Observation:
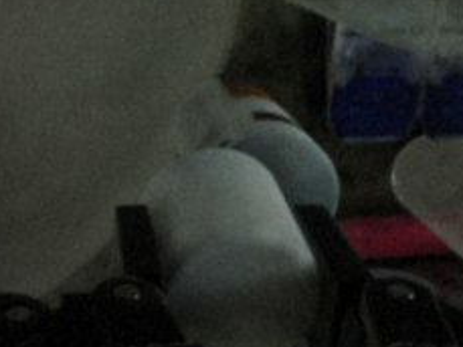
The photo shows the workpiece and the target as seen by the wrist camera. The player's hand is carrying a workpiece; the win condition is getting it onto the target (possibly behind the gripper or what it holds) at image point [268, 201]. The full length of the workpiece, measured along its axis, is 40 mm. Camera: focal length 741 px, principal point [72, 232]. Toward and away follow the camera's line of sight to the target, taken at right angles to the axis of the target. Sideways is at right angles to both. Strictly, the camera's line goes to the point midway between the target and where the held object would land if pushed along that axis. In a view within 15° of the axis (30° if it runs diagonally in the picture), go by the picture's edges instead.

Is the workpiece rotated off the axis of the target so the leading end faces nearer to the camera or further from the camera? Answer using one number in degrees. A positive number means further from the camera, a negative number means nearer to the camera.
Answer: -6
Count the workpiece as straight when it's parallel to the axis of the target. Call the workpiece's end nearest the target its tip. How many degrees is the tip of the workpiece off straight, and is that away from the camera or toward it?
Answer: 6°, toward the camera
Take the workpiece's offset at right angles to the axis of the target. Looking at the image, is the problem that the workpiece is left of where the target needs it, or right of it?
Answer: It's left of it.
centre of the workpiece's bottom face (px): [208, 212]
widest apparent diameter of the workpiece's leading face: 145 px
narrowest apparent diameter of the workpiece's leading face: 123 px
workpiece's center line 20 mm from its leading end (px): [221, 254]
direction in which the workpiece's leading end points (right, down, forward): [0.02, -0.48, 0.88]
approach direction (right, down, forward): [0.05, -0.38, 0.92]
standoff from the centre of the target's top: 4.2 mm
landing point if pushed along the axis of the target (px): [206, 206]
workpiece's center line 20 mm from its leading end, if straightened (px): [219, 245]
